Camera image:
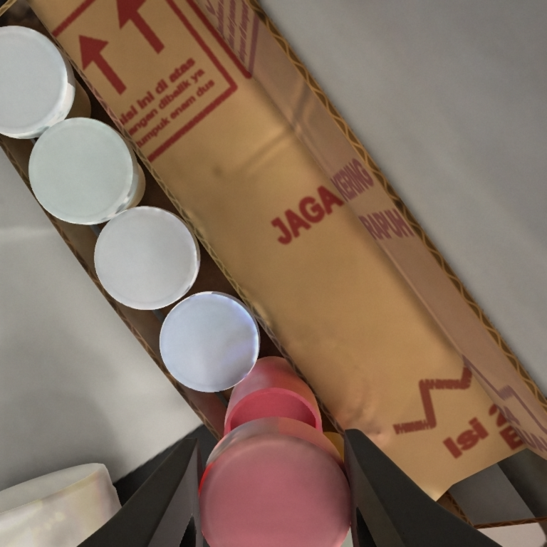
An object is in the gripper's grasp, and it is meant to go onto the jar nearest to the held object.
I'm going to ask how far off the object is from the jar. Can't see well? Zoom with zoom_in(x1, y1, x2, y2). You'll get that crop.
zoom_in(160, 297, 410, 547)
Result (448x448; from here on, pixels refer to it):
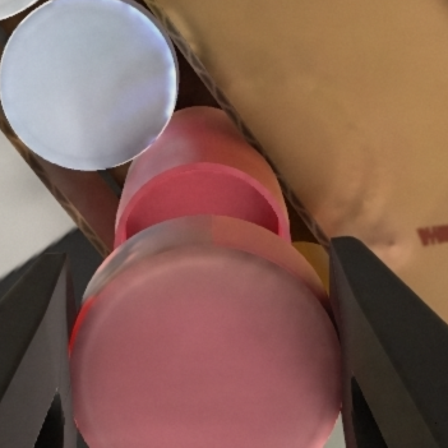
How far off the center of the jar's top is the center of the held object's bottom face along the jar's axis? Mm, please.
24 mm
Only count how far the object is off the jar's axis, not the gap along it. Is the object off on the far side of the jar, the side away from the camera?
Yes
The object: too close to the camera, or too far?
Too far
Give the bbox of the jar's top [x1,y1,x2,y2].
[114, 163, 290, 337]
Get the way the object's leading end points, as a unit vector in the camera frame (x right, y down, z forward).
[-0.01, -0.11, 0.99]
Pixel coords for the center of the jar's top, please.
(202, 250)
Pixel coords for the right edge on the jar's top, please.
(292, 247)
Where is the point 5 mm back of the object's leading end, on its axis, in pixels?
(205, 361)
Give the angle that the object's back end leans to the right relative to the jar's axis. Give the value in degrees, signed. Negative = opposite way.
0
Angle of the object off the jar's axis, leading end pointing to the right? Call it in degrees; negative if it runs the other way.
0
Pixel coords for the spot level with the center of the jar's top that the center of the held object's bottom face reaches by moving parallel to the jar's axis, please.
(203, 266)
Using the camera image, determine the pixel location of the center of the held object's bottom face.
(205, 339)
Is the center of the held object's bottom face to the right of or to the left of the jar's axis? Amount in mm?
0 mm
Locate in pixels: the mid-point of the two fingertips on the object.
(202, 286)
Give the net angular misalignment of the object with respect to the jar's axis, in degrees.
3 degrees
